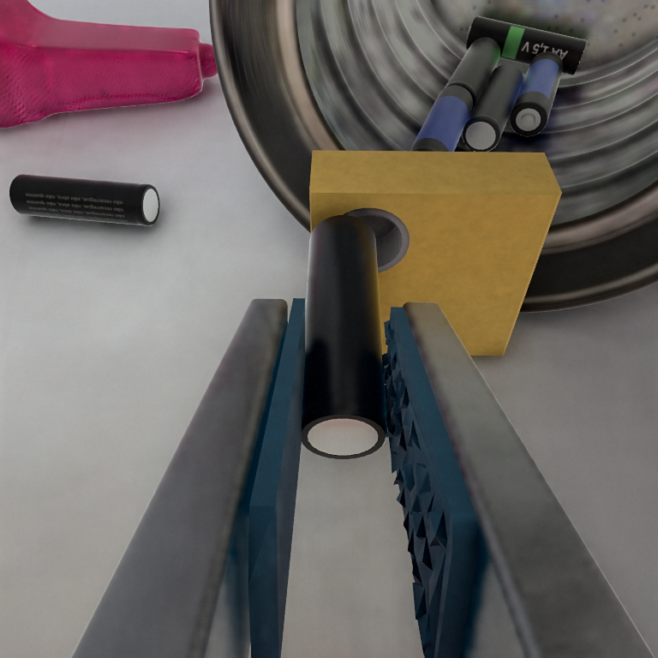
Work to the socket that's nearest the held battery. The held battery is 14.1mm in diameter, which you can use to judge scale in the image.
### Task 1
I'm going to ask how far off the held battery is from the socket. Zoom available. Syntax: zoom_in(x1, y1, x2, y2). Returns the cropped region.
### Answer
zoom_in(150, 90, 520, 460)
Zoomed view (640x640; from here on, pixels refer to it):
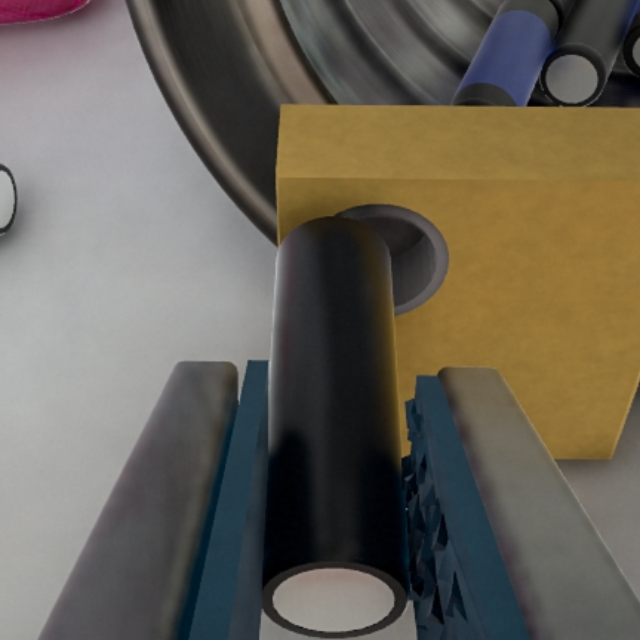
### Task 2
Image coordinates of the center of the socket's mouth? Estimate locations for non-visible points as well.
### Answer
(375, 264)
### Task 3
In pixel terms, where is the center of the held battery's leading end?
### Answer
(333, 252)
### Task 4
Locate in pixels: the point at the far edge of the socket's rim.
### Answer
(375, 310)
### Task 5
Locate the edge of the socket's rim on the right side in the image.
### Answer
(436, 262)
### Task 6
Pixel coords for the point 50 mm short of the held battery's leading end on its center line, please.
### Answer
(333, 598)
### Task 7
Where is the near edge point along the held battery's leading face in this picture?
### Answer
(331, 208)
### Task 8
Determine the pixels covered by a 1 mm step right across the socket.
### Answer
7.8
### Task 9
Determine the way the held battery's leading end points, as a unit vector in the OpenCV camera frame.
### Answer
[0.02, -0.74, 0.67]
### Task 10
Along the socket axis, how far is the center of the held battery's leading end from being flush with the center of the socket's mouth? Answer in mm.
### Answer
1.0 mm
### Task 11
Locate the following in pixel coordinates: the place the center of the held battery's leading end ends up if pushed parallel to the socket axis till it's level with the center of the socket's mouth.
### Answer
(333, 247)
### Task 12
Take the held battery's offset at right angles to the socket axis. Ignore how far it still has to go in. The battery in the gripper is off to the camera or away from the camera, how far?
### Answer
To the camera, 2.8 mm.
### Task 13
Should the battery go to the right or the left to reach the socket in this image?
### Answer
The right
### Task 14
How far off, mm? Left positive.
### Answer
5.3 mm
